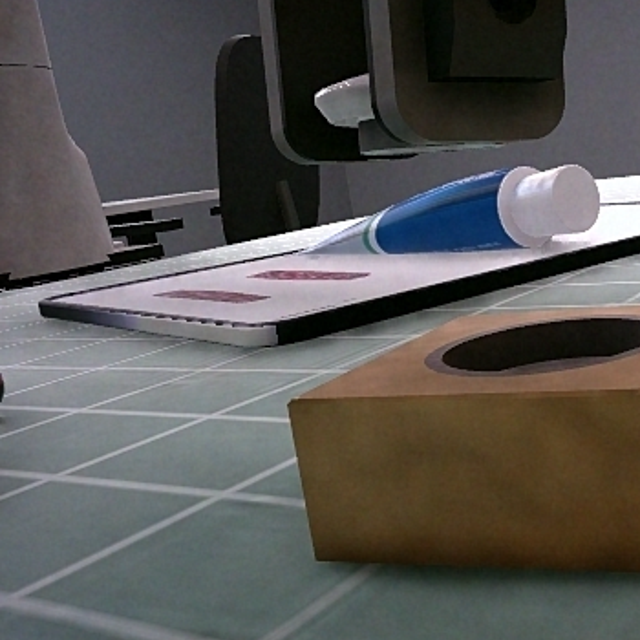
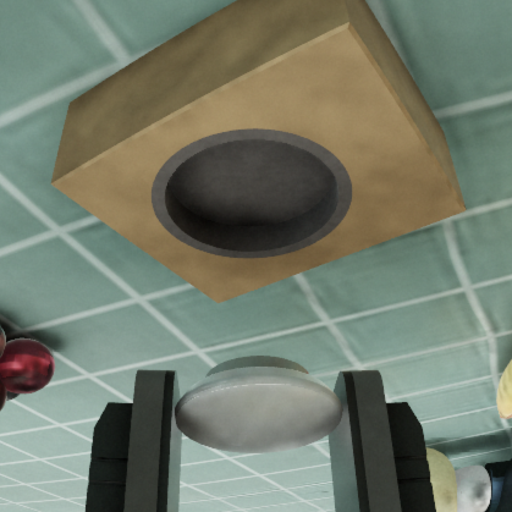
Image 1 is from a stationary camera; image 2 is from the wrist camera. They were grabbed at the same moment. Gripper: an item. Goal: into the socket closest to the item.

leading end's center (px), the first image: (433,149)
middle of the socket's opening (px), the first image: (550,342)
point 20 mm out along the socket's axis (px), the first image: (533,207)
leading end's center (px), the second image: (257,382)
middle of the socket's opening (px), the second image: (252,201)
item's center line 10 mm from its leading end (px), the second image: (259,433)
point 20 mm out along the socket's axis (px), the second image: (255,293)
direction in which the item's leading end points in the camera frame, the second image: [-0.04, -0.79, 0.61]
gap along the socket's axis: 29.9 mm
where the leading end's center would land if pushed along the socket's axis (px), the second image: (252,247)
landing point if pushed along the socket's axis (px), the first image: (465,366)
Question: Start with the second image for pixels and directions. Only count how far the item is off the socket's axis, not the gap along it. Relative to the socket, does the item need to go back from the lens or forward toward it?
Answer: Forward toward the lens, 14.8 mm.
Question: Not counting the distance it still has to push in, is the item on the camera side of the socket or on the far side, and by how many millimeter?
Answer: On the far side, 14.8 mm.
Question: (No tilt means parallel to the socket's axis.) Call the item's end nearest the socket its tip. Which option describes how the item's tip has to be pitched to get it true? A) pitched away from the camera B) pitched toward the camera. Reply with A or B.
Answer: B
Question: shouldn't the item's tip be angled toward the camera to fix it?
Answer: yes
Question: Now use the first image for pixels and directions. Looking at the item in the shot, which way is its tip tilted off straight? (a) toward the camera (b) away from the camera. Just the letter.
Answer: a
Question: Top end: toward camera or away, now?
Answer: away
